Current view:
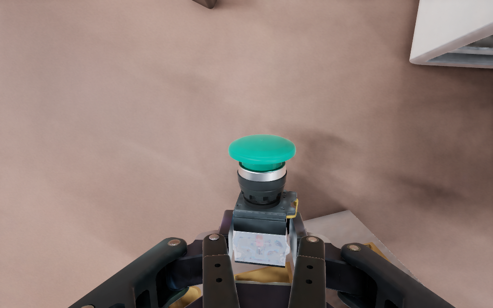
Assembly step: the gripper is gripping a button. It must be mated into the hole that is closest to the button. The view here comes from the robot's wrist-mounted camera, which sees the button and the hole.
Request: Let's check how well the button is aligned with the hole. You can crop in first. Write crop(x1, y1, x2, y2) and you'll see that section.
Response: crop(130, 48, 390, 308)
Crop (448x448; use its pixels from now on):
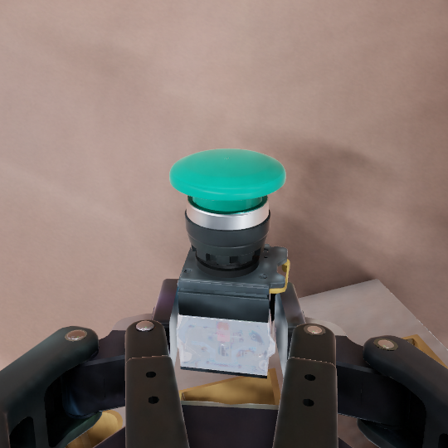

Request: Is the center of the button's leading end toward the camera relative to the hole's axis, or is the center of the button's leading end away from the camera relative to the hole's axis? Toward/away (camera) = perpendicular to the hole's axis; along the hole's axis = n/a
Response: Away

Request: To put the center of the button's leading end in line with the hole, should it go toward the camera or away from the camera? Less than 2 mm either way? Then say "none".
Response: Toward

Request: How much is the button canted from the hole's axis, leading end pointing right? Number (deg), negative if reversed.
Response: -12

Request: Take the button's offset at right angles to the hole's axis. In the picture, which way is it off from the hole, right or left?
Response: right

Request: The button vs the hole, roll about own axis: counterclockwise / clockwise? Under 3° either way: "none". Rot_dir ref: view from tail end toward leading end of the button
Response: Clockwise

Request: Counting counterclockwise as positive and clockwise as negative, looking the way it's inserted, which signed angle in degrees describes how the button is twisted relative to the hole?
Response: -9°

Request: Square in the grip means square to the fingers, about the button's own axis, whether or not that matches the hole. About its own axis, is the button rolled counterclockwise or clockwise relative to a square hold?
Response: Clockwise

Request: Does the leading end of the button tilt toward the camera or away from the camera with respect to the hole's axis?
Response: Away

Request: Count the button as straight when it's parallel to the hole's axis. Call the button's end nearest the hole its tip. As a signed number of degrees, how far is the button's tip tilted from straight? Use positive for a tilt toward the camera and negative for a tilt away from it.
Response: -18°

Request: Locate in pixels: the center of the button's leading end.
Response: (227, 349)

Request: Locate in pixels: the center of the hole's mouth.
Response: (225, 403)

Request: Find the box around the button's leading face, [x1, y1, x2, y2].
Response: [180, 321, 269, 381]

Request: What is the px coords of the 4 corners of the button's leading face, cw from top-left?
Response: (194, 321), (269, 328), (266, 381), (180, 372)

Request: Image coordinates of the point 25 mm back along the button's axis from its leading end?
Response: (227, 296)

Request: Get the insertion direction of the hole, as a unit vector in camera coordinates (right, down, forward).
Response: [0.27, 0.96, 0.10]

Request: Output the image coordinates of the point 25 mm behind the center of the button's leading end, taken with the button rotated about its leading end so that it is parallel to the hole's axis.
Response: (210, 290)

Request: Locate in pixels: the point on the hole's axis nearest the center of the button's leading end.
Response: (212, 361)

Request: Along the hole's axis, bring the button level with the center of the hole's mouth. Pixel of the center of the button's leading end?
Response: (239, 390)
